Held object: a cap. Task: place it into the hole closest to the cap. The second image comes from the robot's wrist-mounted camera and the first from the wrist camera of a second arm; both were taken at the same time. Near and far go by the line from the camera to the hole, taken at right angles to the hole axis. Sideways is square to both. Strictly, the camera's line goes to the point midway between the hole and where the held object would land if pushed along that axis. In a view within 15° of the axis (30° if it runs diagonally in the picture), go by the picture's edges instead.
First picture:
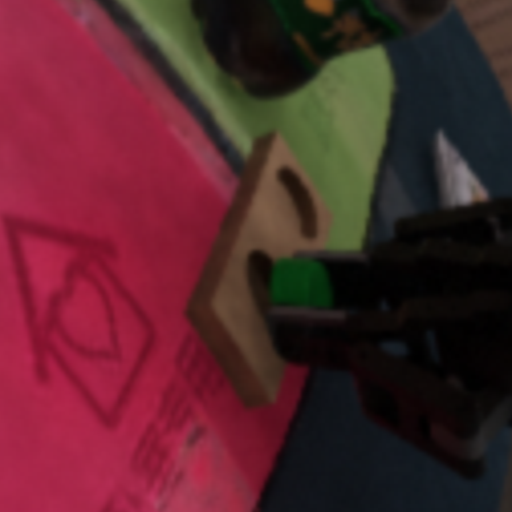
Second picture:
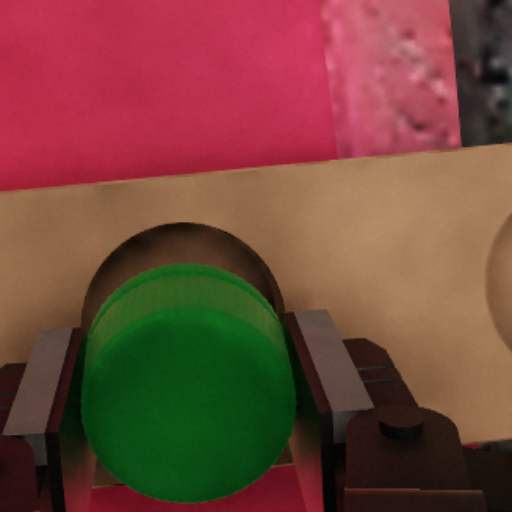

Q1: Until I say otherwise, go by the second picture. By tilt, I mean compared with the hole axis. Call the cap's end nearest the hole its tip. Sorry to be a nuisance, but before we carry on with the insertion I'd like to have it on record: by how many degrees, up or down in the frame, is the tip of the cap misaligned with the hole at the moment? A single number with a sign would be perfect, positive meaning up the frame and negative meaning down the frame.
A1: +18°

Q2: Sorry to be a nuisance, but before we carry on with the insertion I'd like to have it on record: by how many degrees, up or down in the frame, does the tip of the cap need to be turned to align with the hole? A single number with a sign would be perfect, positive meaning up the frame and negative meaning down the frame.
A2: -18°

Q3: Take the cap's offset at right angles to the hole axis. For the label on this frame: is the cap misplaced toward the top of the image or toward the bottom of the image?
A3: Bottom

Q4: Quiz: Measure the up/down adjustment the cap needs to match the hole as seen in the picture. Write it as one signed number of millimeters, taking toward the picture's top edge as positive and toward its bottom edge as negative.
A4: +3.8 mm
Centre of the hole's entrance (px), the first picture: [269, 290]
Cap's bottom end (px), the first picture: [283, 295]
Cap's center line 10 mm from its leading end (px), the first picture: [305, 298]
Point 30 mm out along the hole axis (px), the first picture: [326, 273]
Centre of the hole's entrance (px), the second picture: [184, 325]
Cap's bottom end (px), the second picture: [186, 354]
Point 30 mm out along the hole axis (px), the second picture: [199, 352]
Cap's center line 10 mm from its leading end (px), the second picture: [187, 386]
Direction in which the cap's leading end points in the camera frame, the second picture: [-0.02, -0.25, 0.97]
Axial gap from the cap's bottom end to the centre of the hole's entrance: 0.0054 m
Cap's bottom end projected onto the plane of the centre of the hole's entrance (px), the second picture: [183, 349]
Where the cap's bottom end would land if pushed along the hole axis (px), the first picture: [273, 298]
